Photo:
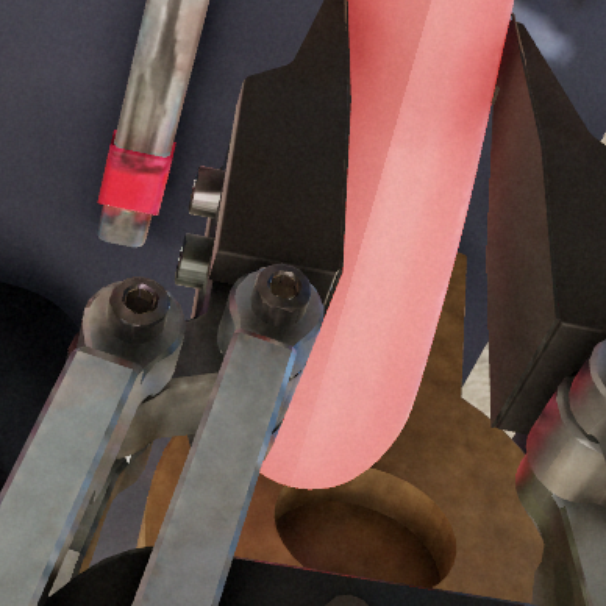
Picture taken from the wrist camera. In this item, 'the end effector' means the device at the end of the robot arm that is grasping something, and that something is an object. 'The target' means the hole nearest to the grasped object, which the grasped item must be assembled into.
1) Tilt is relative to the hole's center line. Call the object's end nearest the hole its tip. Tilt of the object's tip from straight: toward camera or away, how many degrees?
Toward, 8°
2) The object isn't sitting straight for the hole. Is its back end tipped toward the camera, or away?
Away
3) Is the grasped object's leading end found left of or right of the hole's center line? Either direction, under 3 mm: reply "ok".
left
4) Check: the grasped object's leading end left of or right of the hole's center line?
left
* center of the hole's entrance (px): (366, 528)
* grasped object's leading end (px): (295, 460)
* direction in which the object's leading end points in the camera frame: [-0.23, 0.90, 0.38]
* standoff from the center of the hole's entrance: 10.6 mm
